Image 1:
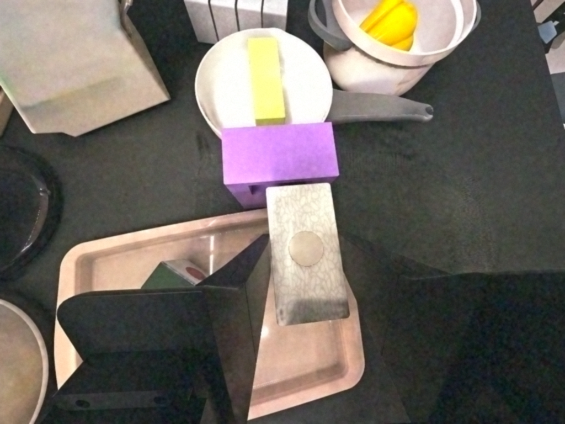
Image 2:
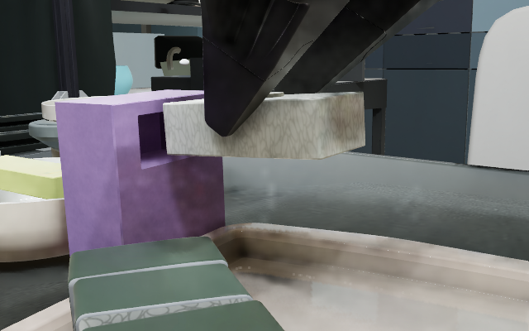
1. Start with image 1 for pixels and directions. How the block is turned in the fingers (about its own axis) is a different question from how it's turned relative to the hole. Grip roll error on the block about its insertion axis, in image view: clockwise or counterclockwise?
clockwise

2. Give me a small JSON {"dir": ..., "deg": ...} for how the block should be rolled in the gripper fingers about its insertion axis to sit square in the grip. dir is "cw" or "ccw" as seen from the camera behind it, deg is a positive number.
{"dir": "ccw", "deg": 4}

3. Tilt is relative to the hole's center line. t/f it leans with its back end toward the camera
true

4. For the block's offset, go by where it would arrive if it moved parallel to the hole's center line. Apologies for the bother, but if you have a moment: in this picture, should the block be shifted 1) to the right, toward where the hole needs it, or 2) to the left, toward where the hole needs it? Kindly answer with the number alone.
2

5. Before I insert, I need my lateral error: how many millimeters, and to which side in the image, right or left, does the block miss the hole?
10 mm, right

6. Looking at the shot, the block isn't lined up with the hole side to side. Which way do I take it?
Left

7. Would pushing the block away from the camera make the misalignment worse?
No

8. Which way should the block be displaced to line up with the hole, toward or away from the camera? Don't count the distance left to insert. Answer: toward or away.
away
